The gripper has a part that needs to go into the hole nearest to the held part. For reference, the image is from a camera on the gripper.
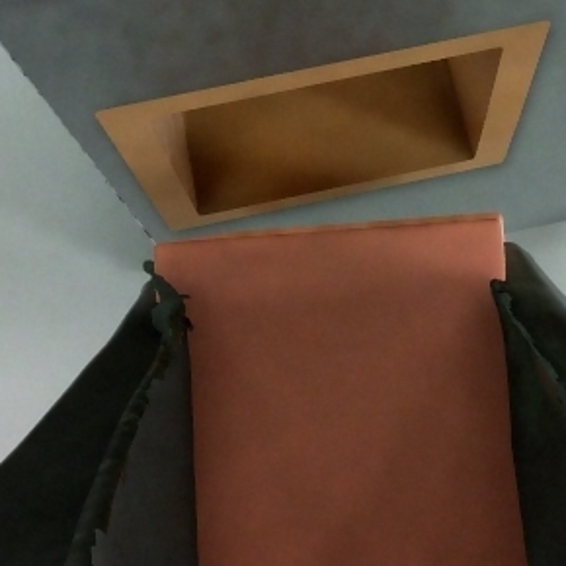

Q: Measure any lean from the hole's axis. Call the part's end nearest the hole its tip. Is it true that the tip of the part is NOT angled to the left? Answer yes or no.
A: yes

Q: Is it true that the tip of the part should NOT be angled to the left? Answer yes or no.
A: no

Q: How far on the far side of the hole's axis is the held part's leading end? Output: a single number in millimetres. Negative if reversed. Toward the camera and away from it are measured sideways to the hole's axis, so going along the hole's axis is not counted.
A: 2.6

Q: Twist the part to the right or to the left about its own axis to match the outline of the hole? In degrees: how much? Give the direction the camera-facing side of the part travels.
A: Right, 9.0 deg

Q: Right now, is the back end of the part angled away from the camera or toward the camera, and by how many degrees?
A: Away from the camera, 15.6 degrees

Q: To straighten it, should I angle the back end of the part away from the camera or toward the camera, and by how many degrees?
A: Toward the camera, 15.6 degrees

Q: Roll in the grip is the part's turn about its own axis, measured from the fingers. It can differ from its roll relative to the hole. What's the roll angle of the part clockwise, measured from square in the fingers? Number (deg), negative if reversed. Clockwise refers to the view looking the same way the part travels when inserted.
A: -7.2
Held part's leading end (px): [346, 225]
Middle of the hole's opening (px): [332, 142]
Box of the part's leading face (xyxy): [151, 211, 501, 243]
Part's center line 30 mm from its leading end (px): [368, 500]
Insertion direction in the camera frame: [-0.20, -0.90, 0.38]
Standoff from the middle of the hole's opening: 9.2 mm
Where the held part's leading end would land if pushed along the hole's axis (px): [330, 150]
